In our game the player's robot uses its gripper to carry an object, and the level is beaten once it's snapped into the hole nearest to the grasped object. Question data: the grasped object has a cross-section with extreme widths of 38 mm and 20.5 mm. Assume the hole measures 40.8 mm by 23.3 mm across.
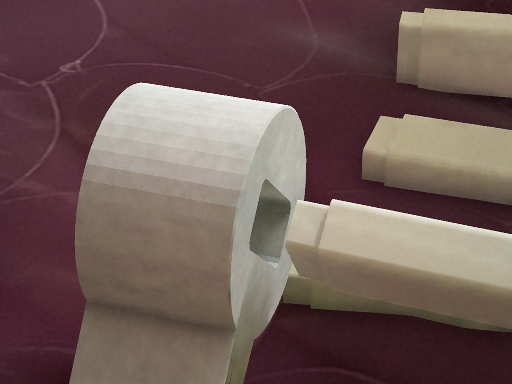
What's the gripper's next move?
Turn the object 9 degrees anticlockwise, as seen from its back end. Move the object 2.9 mm toward the top of the picture. Then guide it straight in.
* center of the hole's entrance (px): [271, 224]
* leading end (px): [298, 239]
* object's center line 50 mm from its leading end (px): [451, 270]
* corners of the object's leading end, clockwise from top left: [297, 197], [312, 233], [300, 278], [284, 245]
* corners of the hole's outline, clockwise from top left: [263, 176], [292, 203], [277, 269], [247, 248]
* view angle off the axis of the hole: 75 degrees
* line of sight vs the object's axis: 77 degrees
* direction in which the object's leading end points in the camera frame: [-0.95, -0.19, 0.26]
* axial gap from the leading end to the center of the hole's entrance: 10.2 mm
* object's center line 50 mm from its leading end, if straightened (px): [451, 267]
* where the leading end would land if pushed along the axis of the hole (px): [269, 233]
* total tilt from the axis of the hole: 2 degrees
